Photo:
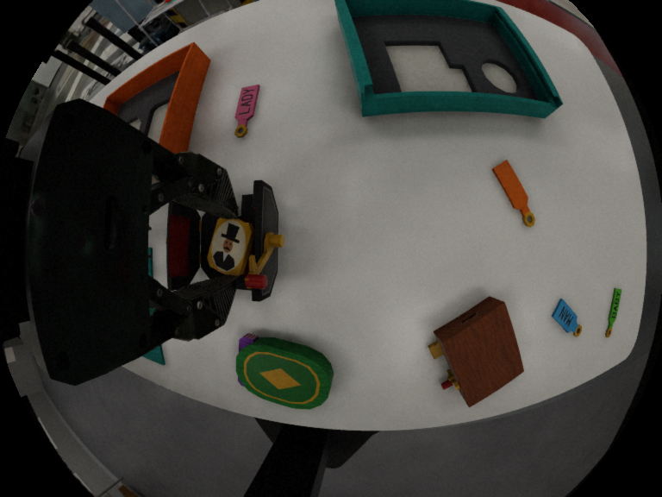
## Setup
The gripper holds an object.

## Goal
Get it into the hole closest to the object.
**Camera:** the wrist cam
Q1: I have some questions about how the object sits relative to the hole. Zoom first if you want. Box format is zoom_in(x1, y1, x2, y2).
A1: zoom_in(180, 220, 290, 330)
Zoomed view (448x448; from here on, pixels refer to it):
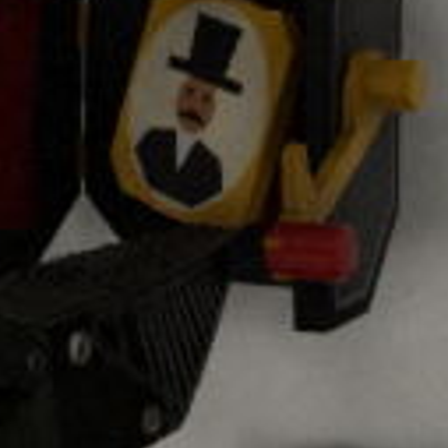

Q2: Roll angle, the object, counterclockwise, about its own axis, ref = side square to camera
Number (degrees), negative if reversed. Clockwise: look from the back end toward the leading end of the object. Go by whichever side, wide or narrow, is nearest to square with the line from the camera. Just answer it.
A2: -18.0

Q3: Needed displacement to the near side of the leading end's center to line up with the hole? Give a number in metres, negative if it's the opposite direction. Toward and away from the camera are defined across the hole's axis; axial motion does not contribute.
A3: -0.0022

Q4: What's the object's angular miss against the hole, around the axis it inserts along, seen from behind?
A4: 19.3 degrees clockwise

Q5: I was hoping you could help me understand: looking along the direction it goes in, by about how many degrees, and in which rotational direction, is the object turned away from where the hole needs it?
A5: 19.3° clockwise

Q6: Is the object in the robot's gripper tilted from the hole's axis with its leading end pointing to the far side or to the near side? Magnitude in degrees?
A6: near side, 1.1 degrees

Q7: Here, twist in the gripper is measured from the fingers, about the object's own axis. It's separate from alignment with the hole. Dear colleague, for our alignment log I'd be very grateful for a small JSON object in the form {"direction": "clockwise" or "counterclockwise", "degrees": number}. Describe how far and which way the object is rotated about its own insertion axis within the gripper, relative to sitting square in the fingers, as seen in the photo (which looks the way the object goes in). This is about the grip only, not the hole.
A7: {"direction": "clockwise", "degrees": 19.1}

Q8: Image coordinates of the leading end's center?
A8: x=213, y=106

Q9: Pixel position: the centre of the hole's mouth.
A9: x=213, y=108

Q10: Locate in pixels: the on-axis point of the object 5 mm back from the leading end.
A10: x=200, y=106

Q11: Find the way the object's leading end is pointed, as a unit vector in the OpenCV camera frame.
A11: [0.17, 0.01, 0.99]

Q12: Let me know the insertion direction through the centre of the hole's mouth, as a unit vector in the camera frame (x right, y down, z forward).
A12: [0.15, 0.00, 0.99]

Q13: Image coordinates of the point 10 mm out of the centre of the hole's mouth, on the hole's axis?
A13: x=188, y=108

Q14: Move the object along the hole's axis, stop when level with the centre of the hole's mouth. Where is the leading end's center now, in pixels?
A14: x=221, y=106
